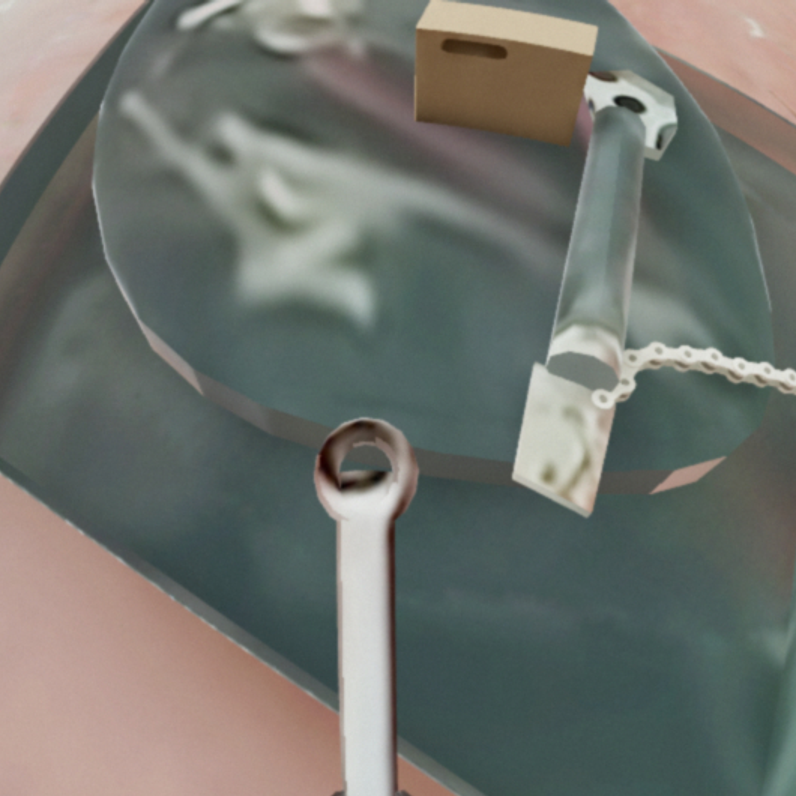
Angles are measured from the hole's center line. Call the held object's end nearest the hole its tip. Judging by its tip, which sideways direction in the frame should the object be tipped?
Right

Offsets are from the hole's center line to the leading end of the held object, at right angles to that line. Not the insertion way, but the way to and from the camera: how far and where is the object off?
15 mm too close to the camera

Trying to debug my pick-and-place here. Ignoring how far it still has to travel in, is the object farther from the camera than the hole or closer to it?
Closer

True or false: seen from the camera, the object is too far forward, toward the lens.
True

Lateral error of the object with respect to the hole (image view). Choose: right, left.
Right

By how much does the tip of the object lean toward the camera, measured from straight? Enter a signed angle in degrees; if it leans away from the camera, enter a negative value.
11°
